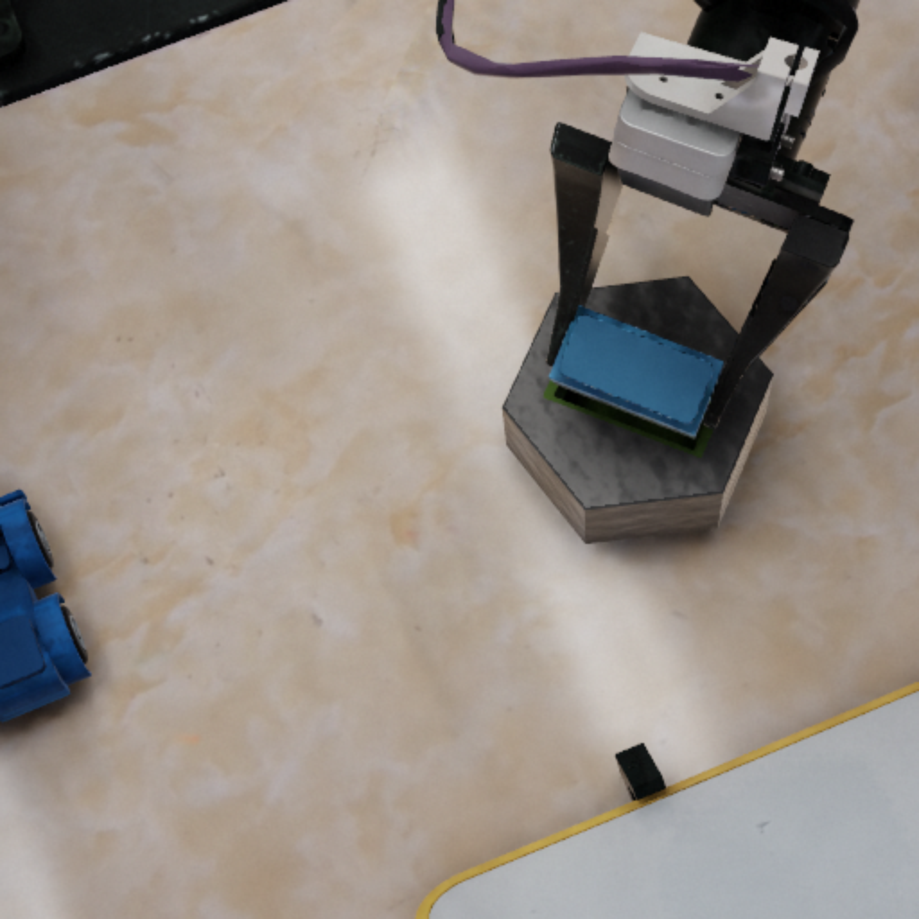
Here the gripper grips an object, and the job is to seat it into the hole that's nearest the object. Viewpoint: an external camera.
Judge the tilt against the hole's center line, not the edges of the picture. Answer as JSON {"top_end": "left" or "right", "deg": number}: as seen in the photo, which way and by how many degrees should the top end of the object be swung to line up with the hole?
{"top_end": "right", "deg": 1.6}
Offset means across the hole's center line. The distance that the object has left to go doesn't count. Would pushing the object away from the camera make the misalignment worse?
Yes
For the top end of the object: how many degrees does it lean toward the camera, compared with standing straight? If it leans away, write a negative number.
+18.1°
